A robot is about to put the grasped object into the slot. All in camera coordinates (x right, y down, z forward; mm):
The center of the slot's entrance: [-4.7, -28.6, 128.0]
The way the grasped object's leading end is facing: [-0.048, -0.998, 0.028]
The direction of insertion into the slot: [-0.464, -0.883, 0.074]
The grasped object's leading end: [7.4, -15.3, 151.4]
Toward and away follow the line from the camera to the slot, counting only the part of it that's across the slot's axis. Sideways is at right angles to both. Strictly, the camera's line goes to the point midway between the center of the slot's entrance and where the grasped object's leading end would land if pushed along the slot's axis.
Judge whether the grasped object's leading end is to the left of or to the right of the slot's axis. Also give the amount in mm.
Right, 2.4 mm

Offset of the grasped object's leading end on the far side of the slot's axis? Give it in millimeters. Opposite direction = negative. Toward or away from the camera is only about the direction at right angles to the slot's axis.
24.9

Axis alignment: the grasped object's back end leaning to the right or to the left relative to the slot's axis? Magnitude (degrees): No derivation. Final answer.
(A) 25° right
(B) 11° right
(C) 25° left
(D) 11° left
C

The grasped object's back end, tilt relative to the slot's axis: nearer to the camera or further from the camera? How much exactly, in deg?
0°
